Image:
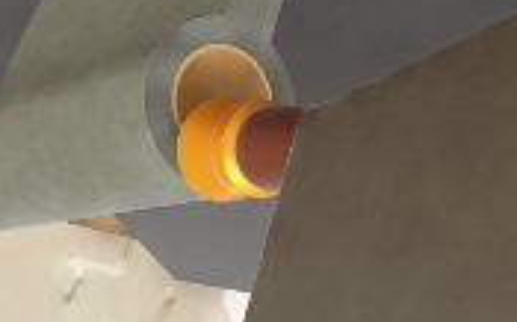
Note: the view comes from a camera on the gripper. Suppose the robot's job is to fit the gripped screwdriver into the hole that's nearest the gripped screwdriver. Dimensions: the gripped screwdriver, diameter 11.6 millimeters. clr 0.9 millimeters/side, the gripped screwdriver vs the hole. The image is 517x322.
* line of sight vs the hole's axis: 37°

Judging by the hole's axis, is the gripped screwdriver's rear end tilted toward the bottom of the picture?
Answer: yes

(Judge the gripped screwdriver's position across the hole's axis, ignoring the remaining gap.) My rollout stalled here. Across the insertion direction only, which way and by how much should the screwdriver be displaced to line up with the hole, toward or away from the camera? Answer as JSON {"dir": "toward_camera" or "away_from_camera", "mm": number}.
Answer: {"dir": "away_from_camera", "mm": 6.5}

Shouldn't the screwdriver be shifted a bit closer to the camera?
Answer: No
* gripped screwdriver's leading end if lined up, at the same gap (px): (257, 95)
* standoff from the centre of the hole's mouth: 6.4 mm
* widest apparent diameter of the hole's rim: 111 px
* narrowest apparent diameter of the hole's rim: 91 px

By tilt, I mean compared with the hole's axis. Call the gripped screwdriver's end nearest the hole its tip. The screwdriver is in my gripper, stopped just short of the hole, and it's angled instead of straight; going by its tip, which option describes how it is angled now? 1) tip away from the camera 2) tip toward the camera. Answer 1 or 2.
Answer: 1

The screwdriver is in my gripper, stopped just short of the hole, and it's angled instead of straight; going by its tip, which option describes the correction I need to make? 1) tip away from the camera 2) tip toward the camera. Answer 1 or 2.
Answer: 2
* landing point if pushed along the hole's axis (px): (188, 155)
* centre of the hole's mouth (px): (224, 103)
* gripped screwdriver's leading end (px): (221, 149)
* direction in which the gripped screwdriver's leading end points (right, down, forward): [-0.70, 0.10, 0.70]
